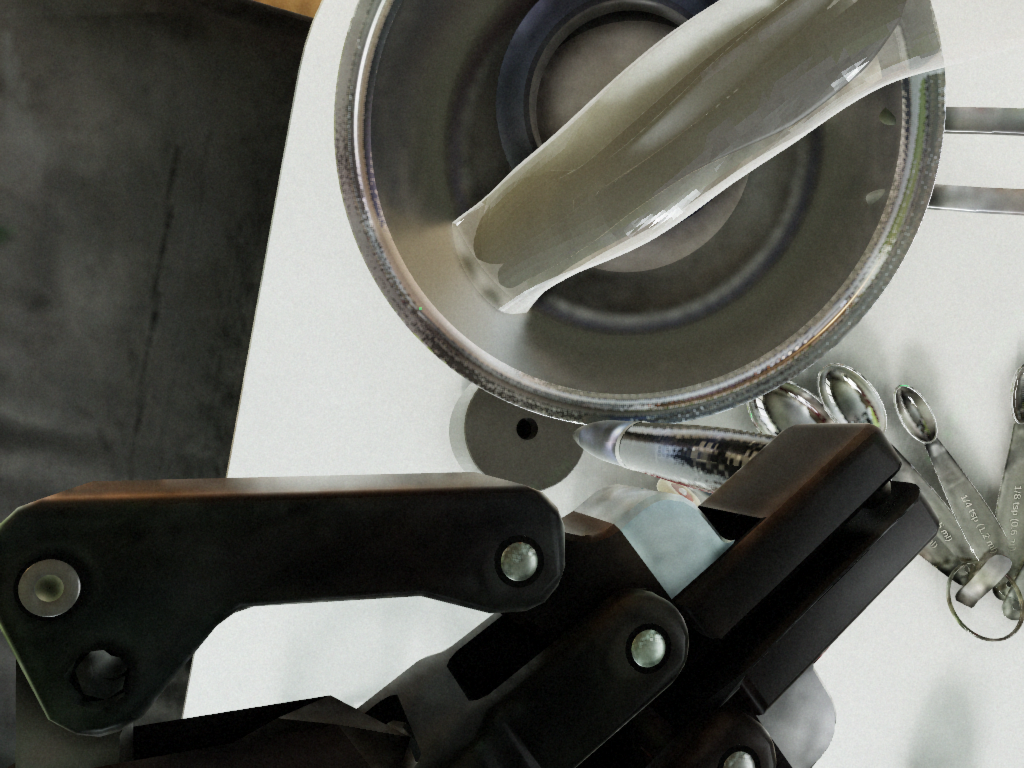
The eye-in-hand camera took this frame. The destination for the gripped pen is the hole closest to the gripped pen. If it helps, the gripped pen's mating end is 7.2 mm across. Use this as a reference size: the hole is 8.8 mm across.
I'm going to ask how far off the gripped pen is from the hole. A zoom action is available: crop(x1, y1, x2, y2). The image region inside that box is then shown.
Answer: crop(480, 380, 640, 540)
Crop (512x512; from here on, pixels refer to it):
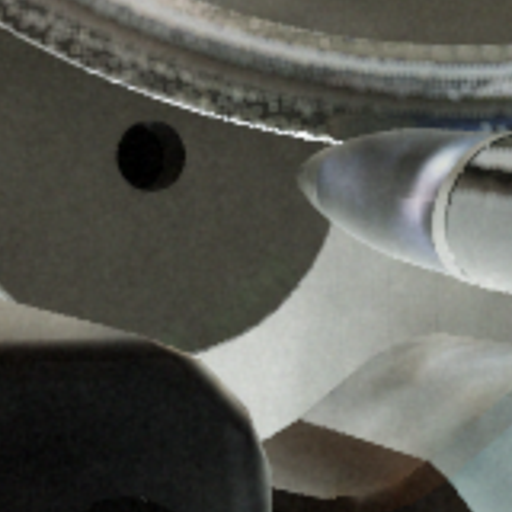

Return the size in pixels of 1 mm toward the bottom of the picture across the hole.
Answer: 8.1

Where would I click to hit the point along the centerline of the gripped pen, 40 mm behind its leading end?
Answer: (459, 203)

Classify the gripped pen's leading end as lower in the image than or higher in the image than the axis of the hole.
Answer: Lower

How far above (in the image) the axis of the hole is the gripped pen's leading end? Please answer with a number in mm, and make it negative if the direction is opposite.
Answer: -4.3

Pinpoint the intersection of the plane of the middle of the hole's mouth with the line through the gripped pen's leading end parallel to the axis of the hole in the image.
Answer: (114, 190)

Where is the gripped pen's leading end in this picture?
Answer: (312, 176)

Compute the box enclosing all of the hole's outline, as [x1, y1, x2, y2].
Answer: [116, 119, 185, 191]

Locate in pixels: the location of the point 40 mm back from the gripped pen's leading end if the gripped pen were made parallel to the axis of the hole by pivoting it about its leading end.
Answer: (473, 164)

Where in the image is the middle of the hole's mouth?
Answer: (151, 155)

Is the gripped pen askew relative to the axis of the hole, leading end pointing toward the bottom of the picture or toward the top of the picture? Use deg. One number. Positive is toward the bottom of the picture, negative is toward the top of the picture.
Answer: -4

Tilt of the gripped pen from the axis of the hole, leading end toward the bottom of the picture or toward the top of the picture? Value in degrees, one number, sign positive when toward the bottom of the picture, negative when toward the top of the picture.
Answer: -4

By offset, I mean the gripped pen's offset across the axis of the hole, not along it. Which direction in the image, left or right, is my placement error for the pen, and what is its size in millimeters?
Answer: Left, 4.6 mm

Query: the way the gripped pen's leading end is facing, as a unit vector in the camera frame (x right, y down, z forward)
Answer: [-0.21, 0.01, 0.98]

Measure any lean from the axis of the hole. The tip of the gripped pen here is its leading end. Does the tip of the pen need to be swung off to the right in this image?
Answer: No.

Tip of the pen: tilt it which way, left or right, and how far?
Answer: 2° to the left
